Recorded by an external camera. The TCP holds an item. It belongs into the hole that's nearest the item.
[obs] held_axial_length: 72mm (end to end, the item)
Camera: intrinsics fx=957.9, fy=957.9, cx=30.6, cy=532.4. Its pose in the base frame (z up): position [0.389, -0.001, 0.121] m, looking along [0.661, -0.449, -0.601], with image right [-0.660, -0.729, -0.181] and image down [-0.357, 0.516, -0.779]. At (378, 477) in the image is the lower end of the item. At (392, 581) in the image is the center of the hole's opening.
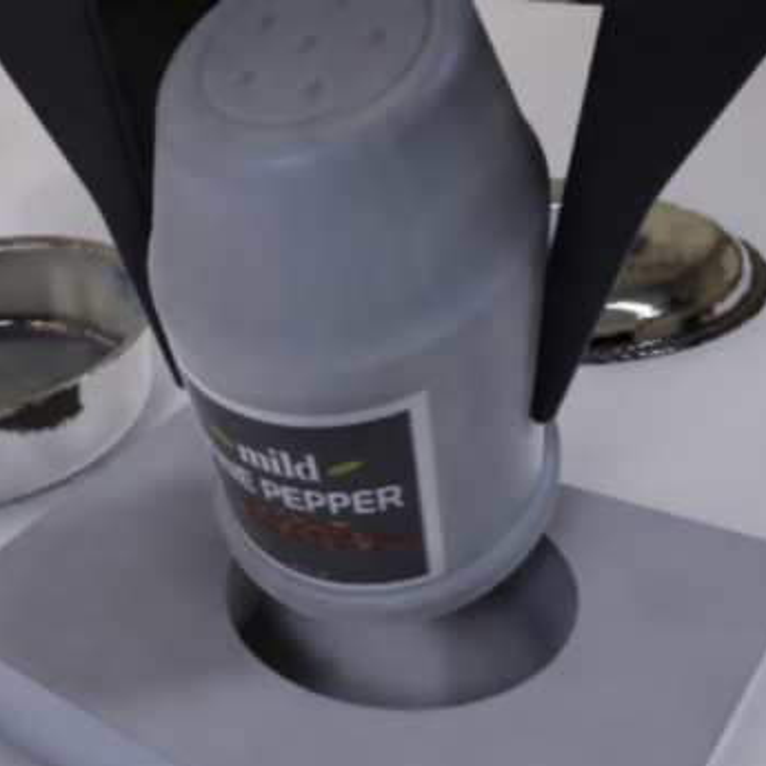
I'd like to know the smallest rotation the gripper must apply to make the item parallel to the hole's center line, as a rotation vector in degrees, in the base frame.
[24, 8, 0]
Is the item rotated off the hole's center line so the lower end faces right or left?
right
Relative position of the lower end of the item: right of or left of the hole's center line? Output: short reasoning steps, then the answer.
Lower end at (378, 477), hole at (392, 581)
Gap along the axis ≈ 12.4 mm
Pushed straight in, it lands at (375, 544)
Its miss has a component of 19.2 px left
Scale that way ≈ 7.24 px/mm
Offset = 19.2 / 7.24 = 2.7 mm
Answer: left
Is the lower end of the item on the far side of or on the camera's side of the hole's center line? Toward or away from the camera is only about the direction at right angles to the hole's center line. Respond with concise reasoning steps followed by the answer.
Lower end at (378, 477), hole at (392, 581)
Gap along the axis ≈ 12.4 mm
Pushed straight in, it lands at (375, 544)
Its miss has a component of 36.6 px away from the camera
Scale that way ≈ 4.41 px/mm
Offset = 36.6 / 4.41 = 8.3 mm
Answer: far side
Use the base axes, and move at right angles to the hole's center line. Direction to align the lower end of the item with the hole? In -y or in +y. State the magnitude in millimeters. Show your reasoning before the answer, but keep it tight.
Move right ≈ 2.7 mm, along [-0.86, -0.50, 0.00]
Move away from the camera ≈ -8.3 mm, along [0.50, -0.86, 0.00]
y: 2.7 × -0.5 + -8.3 × -0.86 = 5.8 mm
Answer: +y, 5.8 mm
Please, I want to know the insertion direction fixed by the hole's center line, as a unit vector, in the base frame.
[0.00, 0.00, -1.00]
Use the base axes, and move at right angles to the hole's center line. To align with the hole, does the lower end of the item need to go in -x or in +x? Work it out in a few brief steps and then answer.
Move right ≈ 2.7 mm, along [-0.86, -0.50, 0.00]
Move away from the camera ≈ -8.3 mm, along [0.50, -0.86, 0.00]
x: 2.7 × -0.86 + -8.3 × 0.5 = -6.5 mm
Answer: -x
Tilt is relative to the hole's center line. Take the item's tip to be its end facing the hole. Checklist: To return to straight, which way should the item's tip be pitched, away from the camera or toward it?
The tip should be pitched 25° toward the camera.
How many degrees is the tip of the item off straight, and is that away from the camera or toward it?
25°, away from the camera
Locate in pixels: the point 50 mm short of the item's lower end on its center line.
(343, 232)
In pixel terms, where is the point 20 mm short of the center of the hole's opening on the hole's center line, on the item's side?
(399, 467)
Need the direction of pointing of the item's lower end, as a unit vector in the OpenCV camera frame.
[0.37, 0.45, 0.82]
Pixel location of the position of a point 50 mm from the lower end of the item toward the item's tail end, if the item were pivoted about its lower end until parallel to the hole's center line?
(394, 113)
